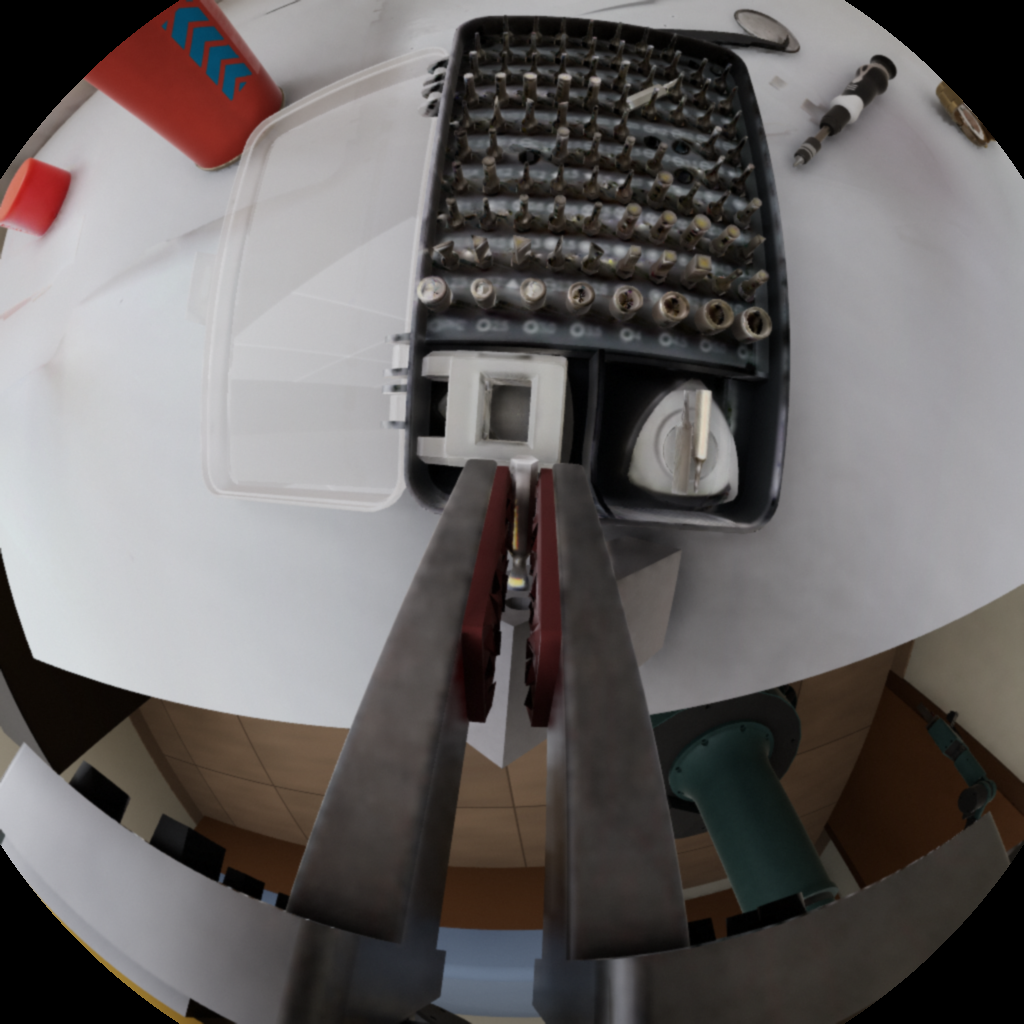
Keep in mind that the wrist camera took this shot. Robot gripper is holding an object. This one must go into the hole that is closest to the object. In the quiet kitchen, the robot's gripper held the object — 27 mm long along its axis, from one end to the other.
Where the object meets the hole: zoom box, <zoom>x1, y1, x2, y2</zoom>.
<zoom>370, 410, 590, 630</zoom>
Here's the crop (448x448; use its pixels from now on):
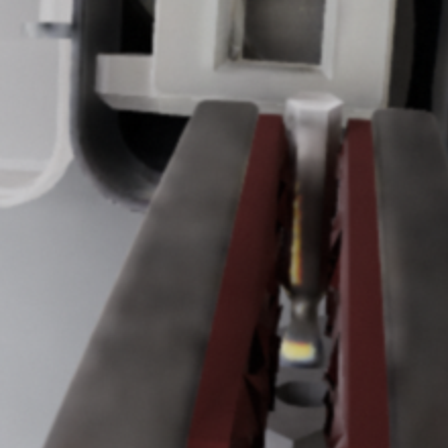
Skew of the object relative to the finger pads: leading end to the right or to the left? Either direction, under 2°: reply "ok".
ok
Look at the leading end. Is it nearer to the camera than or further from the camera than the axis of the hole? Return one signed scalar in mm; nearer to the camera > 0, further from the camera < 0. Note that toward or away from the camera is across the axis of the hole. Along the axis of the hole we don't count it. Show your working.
Leading end at (301, 365), hole at (305, 394)
Gap along the axis ≈ 3.1 mm
Pushed straight in, it lands at (299, 395)
Its miss has a component of 1.8 px nearer to the camera
Scale that way ≈ 4.12 px/mm
Offset = 1.8 / 4.12 = 0.4 mm
Answer: 0.4
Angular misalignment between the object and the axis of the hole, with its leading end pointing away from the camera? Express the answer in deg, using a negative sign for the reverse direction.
17
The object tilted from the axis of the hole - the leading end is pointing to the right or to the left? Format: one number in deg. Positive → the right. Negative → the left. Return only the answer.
1
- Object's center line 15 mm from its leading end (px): (308, 231)
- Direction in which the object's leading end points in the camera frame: [-0.03, 0.88, 0.48]
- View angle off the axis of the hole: 66°
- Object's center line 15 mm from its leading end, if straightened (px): (313, 214)
